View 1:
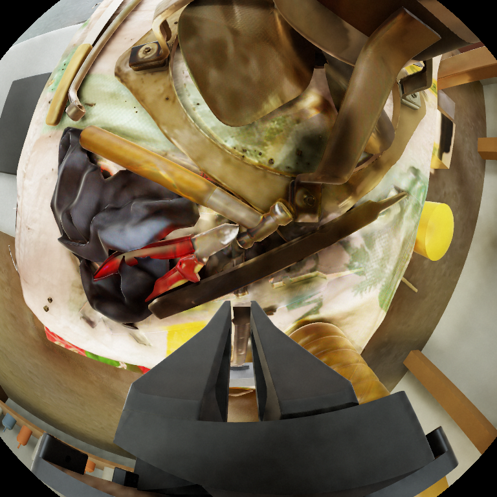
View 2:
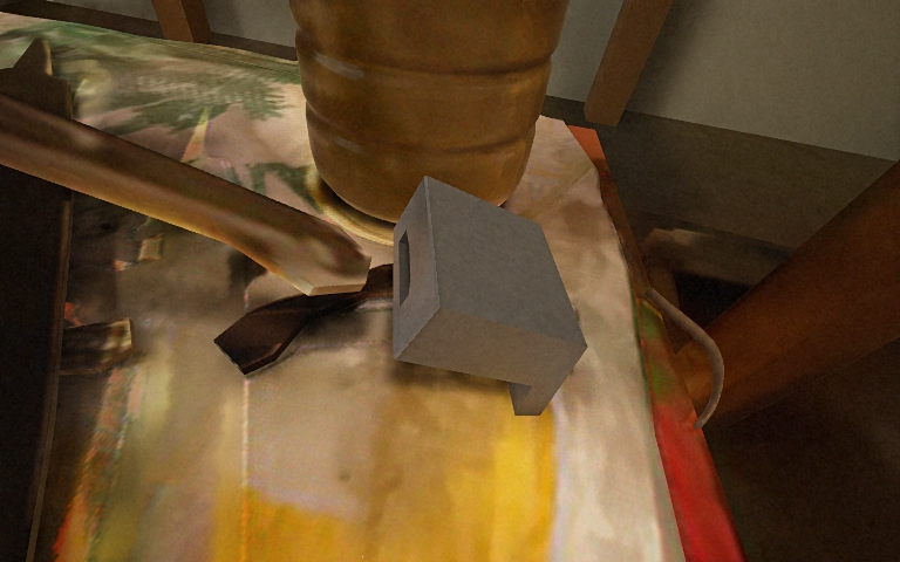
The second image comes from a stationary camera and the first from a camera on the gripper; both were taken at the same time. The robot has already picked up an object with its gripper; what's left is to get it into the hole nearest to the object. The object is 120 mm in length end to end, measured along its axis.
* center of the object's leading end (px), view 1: (235, 365)
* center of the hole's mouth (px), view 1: (239, 368)
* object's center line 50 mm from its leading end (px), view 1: (235, 349)
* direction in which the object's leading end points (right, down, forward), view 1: [-0.06, 0.72, 0.69]
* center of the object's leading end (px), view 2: (369, 272)
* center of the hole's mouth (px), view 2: (404, 264)
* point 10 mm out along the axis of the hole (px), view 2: (358, 250)
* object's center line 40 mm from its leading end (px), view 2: (113, 182)
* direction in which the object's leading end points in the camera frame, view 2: [0.81, 0.31, 0.50]
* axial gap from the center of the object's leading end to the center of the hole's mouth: 7.3 mm
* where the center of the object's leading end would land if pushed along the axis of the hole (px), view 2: (403, 282)
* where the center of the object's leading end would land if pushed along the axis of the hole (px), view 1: (235, 367)

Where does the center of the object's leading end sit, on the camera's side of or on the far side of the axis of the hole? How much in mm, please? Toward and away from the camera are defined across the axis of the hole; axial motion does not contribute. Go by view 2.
camera's side, 3.2 mm

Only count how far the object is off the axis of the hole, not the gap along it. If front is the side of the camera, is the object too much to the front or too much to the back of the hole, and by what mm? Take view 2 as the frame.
Too much to the front, 3.2 mm.

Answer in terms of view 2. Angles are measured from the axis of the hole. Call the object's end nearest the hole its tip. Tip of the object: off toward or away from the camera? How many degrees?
Away, 4.8°

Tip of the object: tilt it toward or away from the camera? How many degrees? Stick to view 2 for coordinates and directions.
Toward, 4.8°

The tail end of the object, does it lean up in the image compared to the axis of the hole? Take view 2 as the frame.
yes

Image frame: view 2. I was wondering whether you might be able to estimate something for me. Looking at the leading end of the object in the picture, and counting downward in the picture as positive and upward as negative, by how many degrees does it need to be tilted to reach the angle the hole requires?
-3.3°

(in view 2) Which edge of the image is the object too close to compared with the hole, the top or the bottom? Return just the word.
bottom
